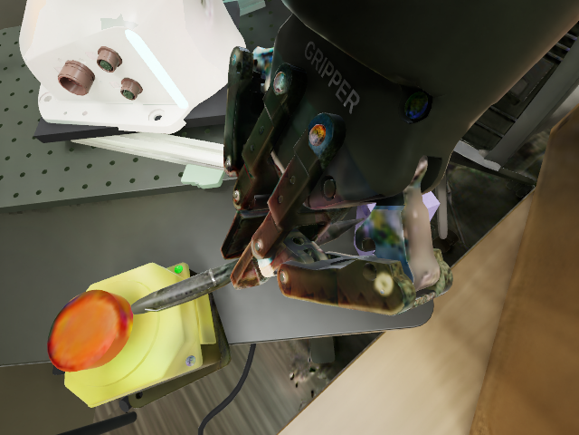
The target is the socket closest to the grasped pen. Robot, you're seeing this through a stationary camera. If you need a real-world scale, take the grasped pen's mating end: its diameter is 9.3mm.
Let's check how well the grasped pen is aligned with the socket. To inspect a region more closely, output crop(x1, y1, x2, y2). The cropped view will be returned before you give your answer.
crop(310, 160, 410, 260)
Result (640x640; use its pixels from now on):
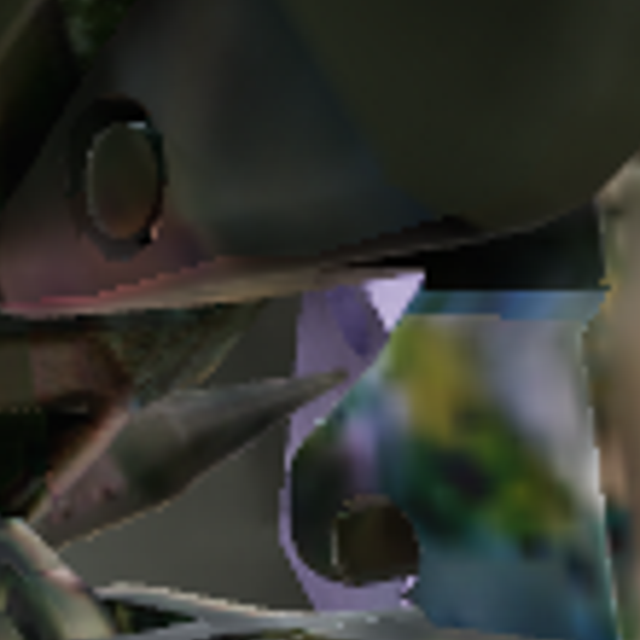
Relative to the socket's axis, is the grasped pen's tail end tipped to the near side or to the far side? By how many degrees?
near side, 10°
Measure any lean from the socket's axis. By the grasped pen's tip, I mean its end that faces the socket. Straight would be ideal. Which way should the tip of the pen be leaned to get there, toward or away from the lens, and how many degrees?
Toward the lens, 10°
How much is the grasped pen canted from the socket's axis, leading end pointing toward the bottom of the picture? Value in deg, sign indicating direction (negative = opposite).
0
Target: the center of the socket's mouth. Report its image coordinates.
(345, 309)
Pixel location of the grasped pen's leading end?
(344, 373)
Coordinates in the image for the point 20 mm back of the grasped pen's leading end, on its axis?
(163, 444)
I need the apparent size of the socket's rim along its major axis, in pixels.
106 px
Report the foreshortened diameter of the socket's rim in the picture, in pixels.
29 px
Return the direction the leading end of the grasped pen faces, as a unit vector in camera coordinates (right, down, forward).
[0.92, -0.34, 0.21]
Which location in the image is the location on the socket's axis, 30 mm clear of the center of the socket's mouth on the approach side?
(63, 420)
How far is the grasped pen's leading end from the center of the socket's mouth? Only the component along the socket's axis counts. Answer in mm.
2.8 mm
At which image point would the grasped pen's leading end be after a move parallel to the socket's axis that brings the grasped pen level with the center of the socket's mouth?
(371, 363)
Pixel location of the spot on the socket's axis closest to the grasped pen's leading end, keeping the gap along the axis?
(319, 319)
